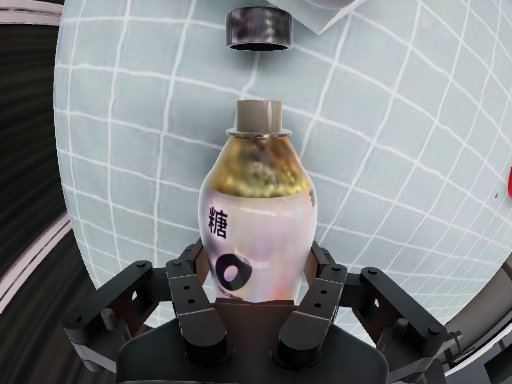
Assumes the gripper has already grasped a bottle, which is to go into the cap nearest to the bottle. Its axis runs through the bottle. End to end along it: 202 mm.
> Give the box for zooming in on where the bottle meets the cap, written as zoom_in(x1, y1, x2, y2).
zoom_in(120, 0, 380, 260)
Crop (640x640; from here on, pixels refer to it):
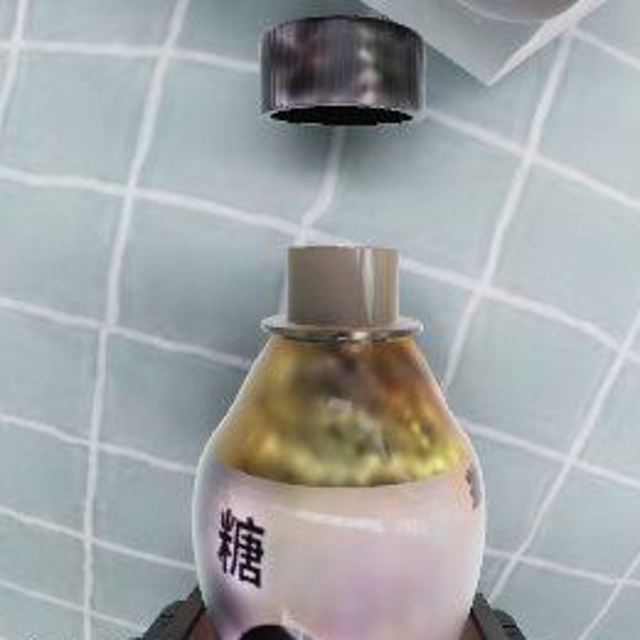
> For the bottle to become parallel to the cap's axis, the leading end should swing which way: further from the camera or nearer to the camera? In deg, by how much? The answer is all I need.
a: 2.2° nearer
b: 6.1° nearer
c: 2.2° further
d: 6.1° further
b
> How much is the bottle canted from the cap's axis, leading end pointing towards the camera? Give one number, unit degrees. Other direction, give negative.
-6.1
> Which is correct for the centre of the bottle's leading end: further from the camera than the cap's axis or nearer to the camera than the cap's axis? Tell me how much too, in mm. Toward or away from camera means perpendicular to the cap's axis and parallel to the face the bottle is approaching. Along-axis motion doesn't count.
Unclear from this view: probably between 16.0 mm nearer and 0.0 mm. A closer look or another angle would help.
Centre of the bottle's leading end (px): (342, 246)
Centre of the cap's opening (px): (341, 115)
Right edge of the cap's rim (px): (413, 118)
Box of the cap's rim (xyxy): [270, 105, 412, 124]
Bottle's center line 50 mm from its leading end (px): (340, 483)
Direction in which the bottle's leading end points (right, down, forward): [0.00, -0.92, -0.39]
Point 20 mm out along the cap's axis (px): (340, 213)
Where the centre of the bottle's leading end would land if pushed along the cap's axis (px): (343, 113)
